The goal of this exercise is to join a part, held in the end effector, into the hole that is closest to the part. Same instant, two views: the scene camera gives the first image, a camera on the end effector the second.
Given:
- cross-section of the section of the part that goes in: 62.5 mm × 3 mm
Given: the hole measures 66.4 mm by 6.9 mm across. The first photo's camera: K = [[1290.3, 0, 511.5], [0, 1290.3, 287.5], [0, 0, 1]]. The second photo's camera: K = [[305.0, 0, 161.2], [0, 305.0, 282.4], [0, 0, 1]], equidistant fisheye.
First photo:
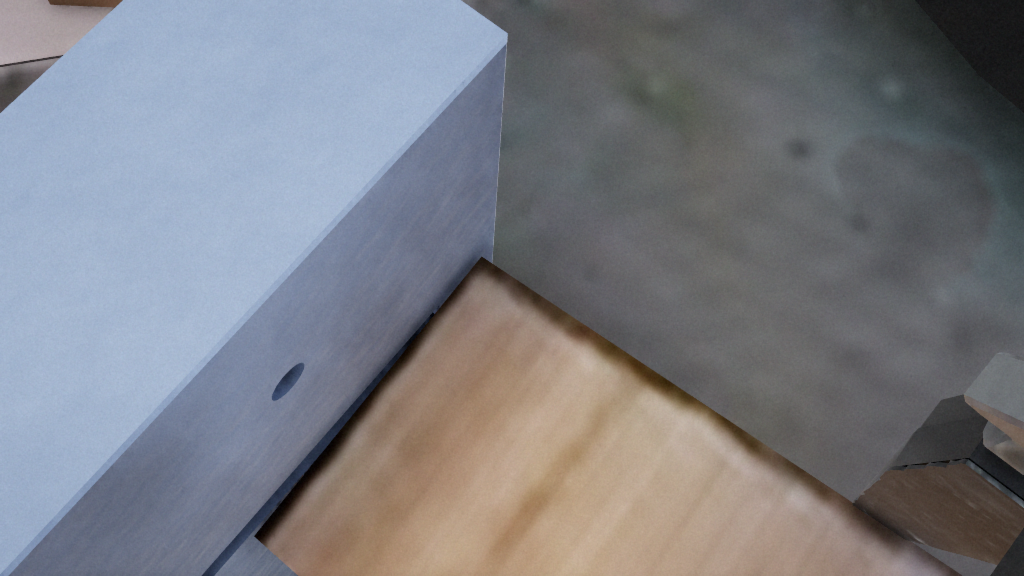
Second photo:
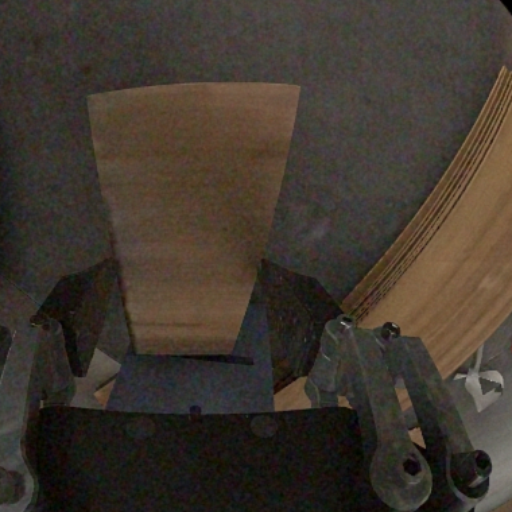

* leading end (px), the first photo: (372, 395)
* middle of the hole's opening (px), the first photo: (317, 450)
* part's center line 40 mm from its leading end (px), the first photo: (545, 530)
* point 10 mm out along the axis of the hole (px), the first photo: (361, 486)
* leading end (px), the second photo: (182, 354)
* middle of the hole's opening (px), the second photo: (202, 356)
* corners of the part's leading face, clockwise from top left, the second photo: (133, 351), (230, 352), (230, 356), (133, 355)
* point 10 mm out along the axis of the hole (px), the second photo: (204, 345)
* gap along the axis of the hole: 1.3 mm
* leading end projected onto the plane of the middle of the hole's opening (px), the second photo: (182, 355)
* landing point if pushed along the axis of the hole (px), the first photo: (366, 391)

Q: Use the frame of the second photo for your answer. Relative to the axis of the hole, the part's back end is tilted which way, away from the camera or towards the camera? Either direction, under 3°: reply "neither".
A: towards

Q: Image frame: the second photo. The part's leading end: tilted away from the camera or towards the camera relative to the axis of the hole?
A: away

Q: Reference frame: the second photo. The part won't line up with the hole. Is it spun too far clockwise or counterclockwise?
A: It's spun 9° too far counterclockwise.

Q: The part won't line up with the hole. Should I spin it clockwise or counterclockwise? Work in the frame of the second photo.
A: Spin it 9° clockwise.

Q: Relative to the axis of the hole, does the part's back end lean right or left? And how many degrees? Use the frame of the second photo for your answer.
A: right, 1°
